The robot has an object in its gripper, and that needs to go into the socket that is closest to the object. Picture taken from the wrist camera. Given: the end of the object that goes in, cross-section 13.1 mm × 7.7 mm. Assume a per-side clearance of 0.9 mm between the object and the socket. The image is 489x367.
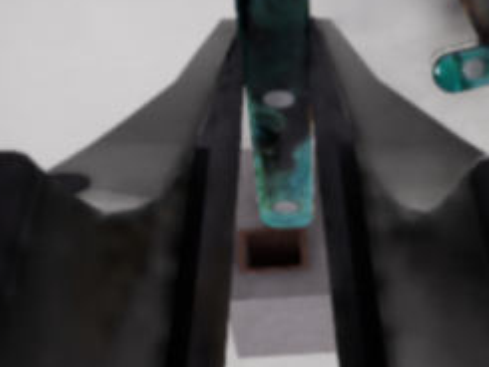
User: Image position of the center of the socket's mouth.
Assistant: [272, 249]
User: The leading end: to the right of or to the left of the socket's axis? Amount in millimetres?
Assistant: right, 5 mm
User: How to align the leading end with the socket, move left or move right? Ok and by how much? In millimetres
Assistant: left, 5 mm
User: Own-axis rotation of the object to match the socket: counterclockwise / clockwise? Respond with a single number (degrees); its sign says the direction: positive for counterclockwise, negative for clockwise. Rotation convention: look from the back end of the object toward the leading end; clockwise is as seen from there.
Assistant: 3
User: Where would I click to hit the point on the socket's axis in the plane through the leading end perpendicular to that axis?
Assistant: [270, 223]
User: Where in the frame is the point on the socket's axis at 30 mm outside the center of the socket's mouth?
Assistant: [267, 195]
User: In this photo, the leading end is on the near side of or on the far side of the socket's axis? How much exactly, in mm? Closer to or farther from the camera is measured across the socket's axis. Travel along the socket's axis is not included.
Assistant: far side, 2 mm
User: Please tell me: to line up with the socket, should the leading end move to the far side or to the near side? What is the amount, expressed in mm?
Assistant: near side, 2 mm
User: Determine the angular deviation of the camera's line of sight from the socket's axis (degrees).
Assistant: 23°
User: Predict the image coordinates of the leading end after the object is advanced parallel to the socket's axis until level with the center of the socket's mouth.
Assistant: [289, 241]
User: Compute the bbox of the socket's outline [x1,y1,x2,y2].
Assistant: [244, 229, 302, 269]
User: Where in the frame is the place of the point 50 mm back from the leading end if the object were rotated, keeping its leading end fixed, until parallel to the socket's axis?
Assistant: [279, 105]
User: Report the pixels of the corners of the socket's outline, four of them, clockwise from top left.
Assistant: [244, 233], [300, 229], [302, 265], [244, 269]
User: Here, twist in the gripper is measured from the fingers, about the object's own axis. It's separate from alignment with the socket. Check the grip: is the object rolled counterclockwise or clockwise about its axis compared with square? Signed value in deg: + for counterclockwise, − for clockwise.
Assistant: -1
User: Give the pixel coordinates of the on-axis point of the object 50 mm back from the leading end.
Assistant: [280, 107]
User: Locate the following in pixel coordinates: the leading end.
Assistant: [287, 215]
